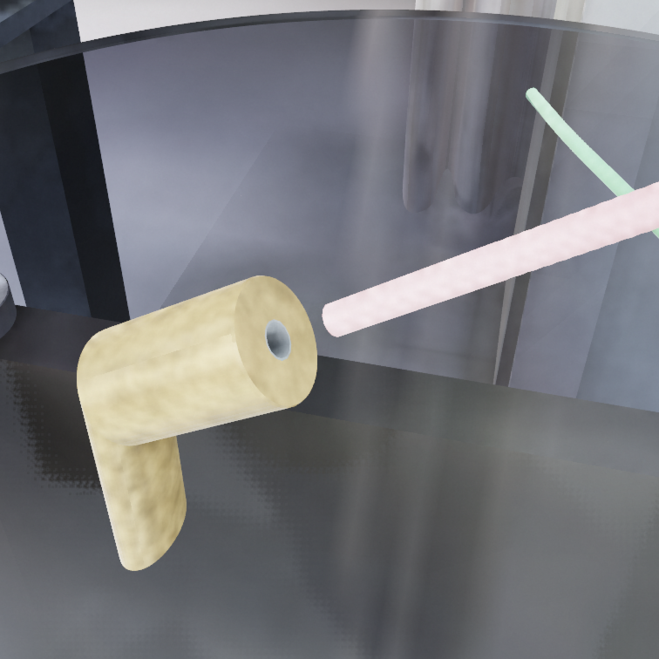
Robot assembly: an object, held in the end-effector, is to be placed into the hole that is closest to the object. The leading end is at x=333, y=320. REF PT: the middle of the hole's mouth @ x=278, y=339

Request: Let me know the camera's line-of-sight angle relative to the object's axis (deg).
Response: 56°

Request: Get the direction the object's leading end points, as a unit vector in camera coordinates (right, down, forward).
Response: [-0.79, 0.30, 0.54]

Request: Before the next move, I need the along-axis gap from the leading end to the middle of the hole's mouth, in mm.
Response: 12.4 mm

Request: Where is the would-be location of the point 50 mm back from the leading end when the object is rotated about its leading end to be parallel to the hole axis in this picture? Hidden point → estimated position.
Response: x=625, y=232

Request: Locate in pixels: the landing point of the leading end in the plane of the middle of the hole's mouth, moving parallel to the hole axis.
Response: x=276, y=337

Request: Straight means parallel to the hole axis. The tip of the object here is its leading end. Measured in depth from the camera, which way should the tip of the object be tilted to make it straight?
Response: Toward the camera

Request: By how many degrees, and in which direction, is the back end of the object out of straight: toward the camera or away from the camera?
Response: 3°, toward the camera

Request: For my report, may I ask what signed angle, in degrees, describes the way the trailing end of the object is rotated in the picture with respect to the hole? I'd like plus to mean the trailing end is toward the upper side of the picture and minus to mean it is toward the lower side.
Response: +2°

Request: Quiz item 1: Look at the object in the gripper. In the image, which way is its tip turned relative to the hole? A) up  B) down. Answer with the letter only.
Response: B
